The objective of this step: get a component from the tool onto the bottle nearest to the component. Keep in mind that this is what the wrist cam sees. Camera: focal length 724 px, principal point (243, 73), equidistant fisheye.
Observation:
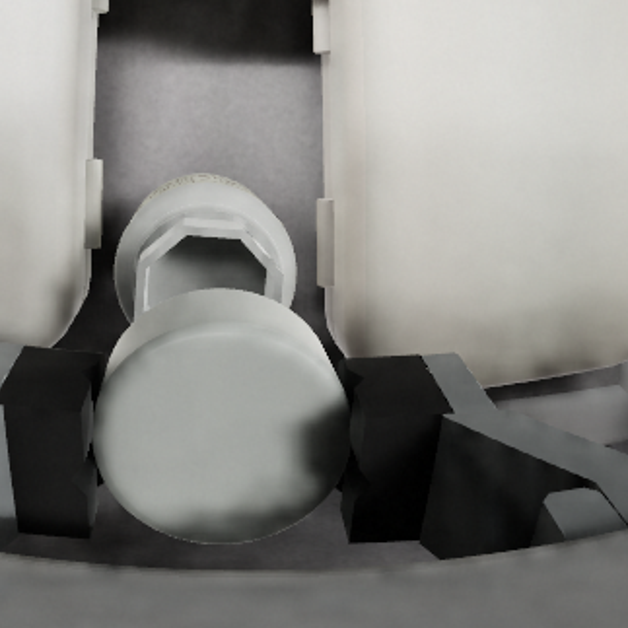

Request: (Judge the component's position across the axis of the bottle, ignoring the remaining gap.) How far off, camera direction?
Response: 8.1 mm too far from the camera.
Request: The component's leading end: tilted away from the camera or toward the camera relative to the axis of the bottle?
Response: toward
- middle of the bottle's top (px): (208, 299)
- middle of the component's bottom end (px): (218, 394)
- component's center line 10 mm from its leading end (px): (221, 429)
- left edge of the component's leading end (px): (105, 403)
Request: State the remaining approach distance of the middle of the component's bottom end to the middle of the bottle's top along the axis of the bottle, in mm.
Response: Unclear when looking along the axis: roughly 10 to 22 mm. A look from the side would help.
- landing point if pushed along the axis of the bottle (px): (213, 348)
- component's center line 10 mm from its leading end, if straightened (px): (222, 424)
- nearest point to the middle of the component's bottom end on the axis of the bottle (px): (213, 336)
